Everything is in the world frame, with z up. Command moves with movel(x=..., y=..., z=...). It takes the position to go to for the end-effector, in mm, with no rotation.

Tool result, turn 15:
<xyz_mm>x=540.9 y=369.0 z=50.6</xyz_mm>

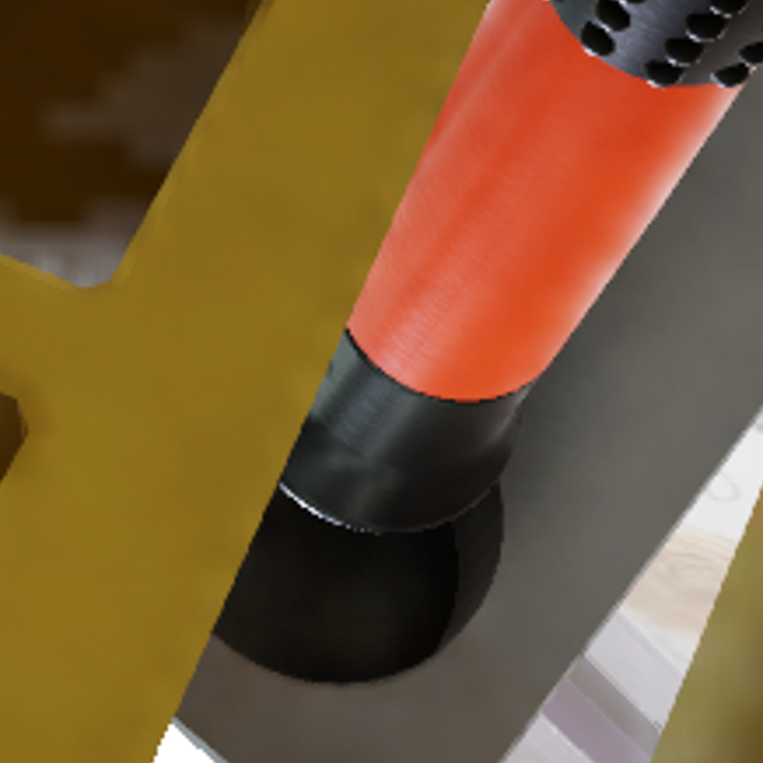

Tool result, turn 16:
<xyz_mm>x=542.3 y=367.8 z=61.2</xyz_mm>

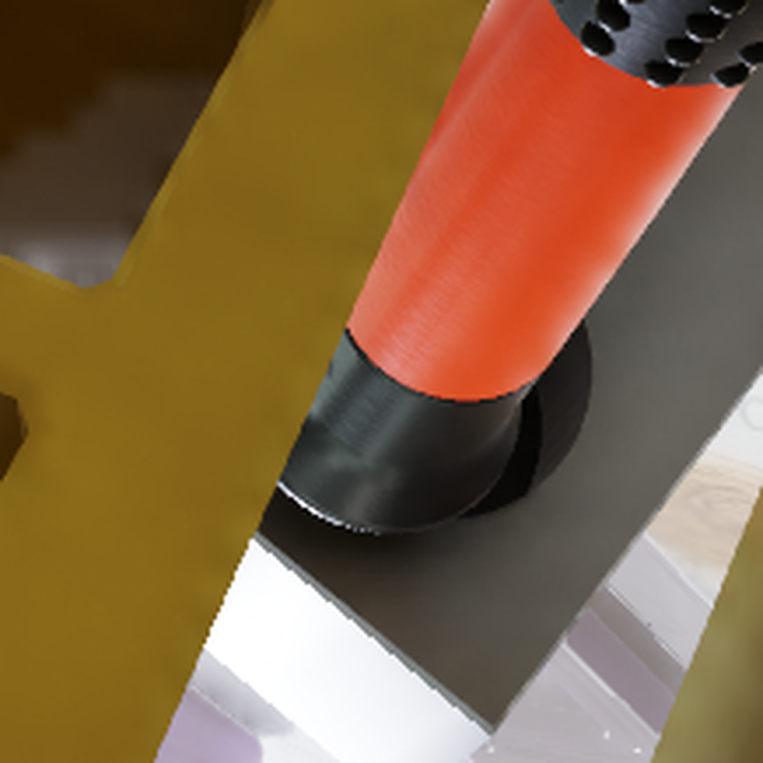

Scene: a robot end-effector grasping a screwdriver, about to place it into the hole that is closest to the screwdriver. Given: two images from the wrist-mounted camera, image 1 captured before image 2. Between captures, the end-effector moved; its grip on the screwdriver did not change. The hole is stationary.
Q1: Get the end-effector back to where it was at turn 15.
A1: movel(x=540.9, y=369.0, z=50.6)
